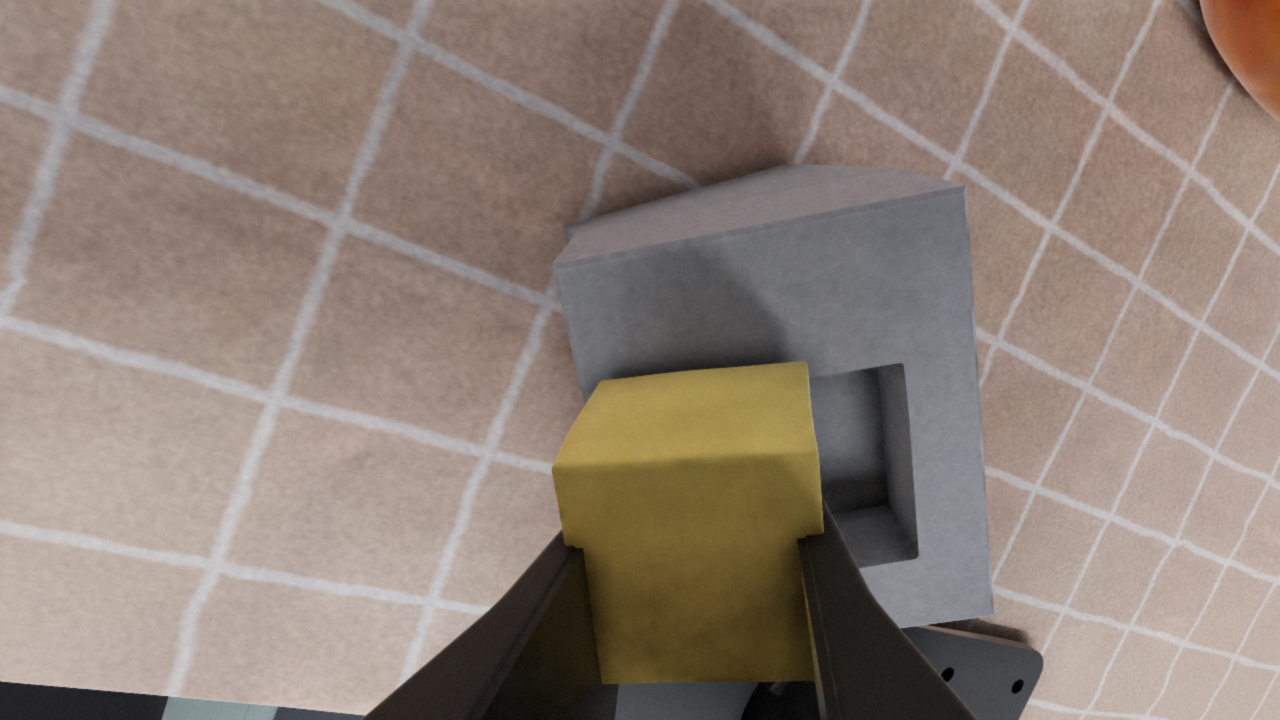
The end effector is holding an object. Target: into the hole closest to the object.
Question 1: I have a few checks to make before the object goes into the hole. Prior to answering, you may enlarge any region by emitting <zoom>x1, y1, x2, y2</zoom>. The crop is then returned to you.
<zoom>350, 20, 1050, 720</zoom>
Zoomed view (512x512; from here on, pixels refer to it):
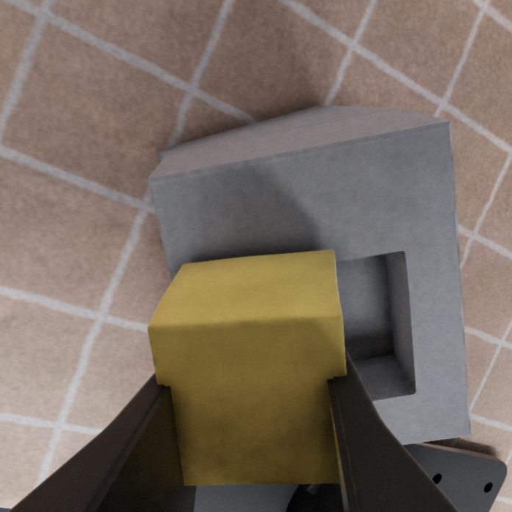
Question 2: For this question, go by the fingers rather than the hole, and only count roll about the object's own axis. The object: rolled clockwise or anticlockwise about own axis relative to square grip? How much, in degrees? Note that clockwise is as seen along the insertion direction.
Clockwise, 0.6°
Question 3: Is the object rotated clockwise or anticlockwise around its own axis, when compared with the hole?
Clockwise
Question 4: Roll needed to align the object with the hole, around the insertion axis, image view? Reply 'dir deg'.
ccw 3.8
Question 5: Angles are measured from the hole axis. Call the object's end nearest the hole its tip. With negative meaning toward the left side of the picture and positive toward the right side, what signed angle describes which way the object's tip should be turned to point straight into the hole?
-4.8°
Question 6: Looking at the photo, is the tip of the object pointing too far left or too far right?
It's pointing too far right.
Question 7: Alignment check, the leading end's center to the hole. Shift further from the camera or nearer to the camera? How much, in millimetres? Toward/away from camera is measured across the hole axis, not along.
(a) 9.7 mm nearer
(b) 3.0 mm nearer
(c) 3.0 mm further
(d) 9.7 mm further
d
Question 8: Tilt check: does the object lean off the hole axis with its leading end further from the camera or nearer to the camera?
Further
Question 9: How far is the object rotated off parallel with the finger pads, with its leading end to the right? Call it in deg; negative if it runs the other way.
-1.6
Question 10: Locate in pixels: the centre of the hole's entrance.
[331, 338]
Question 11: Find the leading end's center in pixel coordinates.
[263, 326]
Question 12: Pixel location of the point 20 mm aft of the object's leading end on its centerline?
[259, 368]
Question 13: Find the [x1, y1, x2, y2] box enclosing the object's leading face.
[180, 248, 343, 394]
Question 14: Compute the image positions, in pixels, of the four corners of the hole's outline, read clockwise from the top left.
[238, 278], [405, 250], [419, 395], [265, 417]
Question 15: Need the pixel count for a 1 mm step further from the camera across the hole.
3.6
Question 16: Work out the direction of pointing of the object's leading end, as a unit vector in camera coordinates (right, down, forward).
[0.13, -0.30, 0.95]
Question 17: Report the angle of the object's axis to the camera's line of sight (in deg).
25.4°
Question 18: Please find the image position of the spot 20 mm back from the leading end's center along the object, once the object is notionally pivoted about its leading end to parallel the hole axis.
[268, 369]
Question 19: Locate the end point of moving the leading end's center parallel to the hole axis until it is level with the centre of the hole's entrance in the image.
[262, 317]
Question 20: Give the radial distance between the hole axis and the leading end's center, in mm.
18.1 mm
